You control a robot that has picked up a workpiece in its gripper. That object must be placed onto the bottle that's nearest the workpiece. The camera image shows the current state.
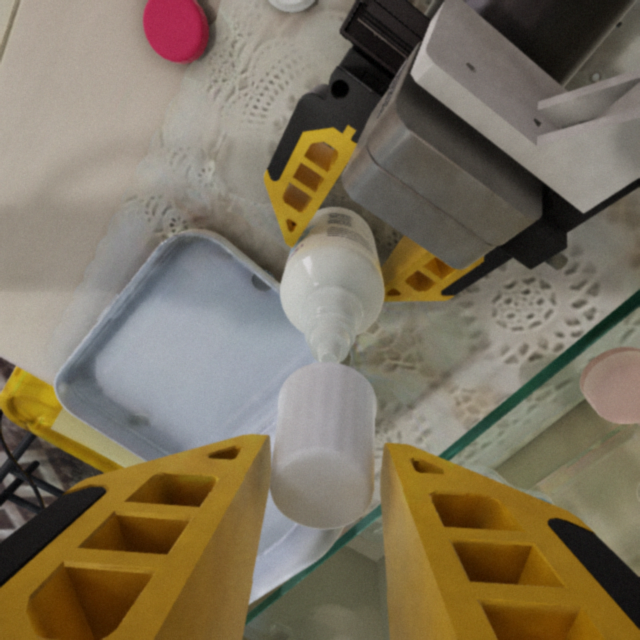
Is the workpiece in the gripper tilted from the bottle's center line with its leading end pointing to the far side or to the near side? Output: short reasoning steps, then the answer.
Leading end at [327, 403]
30 mm back along its center line: [321, 492]
If it were straight, that would be at [321, 501]
The difference has a component of 8.5 px to the near side
At about 3.67 px/mm, that's 8.5 / 3.67 = 2.3 mm
Its back end leans asin(2.3 / 30) = 4° that way, so its leading end points to the far side
Answer: Far side
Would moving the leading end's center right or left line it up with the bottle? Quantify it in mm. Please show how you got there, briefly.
Leading end at [327, 403], bottle at [329, 359]
Gap along the axis ≈ 30.1 mm
Pushed straight on, it lands at [331, 343]
Its miss has a component of 0.8 px right
Scale that way ≈ 3.15 px/mm
Offset = 0.8 / 3.15 = 0.3 mm
Answer: Left, 0.3 mm
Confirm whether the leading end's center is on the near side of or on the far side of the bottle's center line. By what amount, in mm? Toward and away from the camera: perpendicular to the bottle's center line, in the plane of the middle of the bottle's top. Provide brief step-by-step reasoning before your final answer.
Leading end at [327, 403], bottle at [329, 359]
Gap along the axis ≈ 30.1 mm
Pushed straight on, it lands at [331, 343]
Its miss has a component of 15.8 px to the near side
Scale that way ≈ 2.69 px/mm
Offset = 15.8 / 2.69 = 5.9 mm
Answer: Near side, 5.9 mm
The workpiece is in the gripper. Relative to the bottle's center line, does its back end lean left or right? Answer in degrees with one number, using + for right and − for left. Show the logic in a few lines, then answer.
Leading end at [327, 403]
30 mm back along its center line: [321, 492]
If it were straight, that would be at [321, 501]
The difference has a component of 0.8 px left
At about 5.23 px/mm, that's 0.8 / 5.23 = 0.2 mm
Its back end leans asin(0.2 / 30) = 0° that way
Answer: 0
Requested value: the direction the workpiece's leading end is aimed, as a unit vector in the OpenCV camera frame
[0.06, -0.39, 0.92]
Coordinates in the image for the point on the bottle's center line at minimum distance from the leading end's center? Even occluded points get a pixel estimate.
[325, 422]
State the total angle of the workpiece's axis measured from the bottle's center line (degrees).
4 degrees
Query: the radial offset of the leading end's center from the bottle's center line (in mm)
5.9 mm
